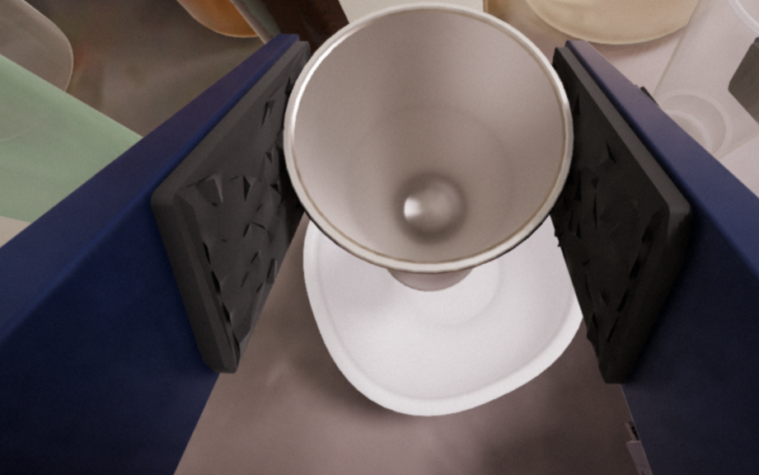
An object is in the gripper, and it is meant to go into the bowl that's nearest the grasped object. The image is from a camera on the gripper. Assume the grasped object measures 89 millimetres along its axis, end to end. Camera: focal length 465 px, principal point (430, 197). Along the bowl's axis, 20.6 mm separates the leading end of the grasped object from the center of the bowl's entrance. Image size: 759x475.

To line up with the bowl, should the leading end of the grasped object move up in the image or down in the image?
Down
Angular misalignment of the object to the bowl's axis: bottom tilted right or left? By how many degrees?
Left, 8 degrees
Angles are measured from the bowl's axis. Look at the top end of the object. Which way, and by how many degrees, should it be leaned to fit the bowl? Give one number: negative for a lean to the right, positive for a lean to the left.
+8°
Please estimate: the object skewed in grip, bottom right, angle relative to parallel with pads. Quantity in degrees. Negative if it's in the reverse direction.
-1
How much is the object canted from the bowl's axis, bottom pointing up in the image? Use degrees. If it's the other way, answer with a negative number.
1
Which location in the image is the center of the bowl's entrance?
(438, 260)
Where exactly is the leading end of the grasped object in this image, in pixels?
(429, 237)
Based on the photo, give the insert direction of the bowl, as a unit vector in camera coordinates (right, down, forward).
[0.13, 0.28, 0.95]
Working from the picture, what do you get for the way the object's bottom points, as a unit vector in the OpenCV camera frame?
[-0.01, 0.26, 0.97]
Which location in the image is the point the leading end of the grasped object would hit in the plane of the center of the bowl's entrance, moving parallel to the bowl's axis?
(437, 248)
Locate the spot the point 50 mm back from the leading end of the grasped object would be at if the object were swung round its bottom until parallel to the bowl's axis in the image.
(400, 194)
